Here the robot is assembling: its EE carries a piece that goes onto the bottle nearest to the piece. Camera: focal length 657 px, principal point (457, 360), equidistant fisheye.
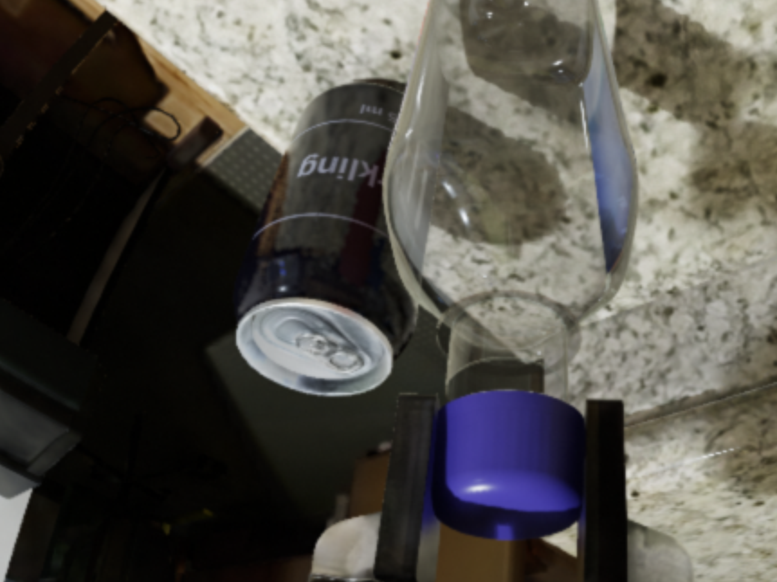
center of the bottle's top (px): (507, 395)
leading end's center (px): (509, 427)
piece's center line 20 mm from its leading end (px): (506, 521)
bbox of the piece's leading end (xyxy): [432, 388, 586, 459]
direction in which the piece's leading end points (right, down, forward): [0.06, -0.84, 0.55]
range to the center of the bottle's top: 13.5 cm
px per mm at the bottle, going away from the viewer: 2.5
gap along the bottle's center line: 6.6 mm
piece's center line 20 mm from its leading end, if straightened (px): (505, 520)
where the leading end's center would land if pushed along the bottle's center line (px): (510, 399)
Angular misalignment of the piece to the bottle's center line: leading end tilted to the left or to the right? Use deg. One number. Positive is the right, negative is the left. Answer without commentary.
-1
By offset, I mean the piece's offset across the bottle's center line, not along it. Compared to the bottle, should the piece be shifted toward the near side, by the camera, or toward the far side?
Toward the near side, 1.7 mm.
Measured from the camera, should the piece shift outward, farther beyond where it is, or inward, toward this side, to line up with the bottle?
Inward
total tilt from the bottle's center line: 1°
